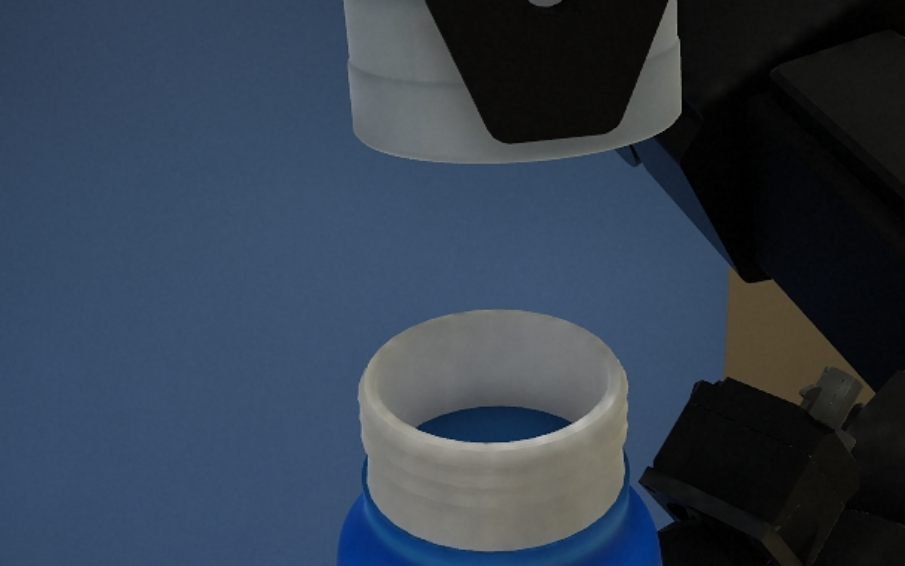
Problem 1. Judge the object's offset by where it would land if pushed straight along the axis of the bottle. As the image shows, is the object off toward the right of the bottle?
Yes
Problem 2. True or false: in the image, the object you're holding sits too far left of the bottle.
False
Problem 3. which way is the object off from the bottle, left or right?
right
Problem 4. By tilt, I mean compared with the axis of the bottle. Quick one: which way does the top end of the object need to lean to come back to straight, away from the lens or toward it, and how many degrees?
Toward the lens, 10°
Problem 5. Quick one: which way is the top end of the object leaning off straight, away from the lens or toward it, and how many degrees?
Away from the lens, 10°
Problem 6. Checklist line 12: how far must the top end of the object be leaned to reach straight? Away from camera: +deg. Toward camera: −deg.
-10°
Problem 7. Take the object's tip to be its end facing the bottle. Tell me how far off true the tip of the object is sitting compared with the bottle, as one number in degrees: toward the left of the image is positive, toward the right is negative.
-2°
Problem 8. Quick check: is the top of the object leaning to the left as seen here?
Yes.
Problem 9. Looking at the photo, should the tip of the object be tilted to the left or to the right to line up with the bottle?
To the left.
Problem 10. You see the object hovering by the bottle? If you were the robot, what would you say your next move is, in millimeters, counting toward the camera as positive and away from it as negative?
+9.0 mm
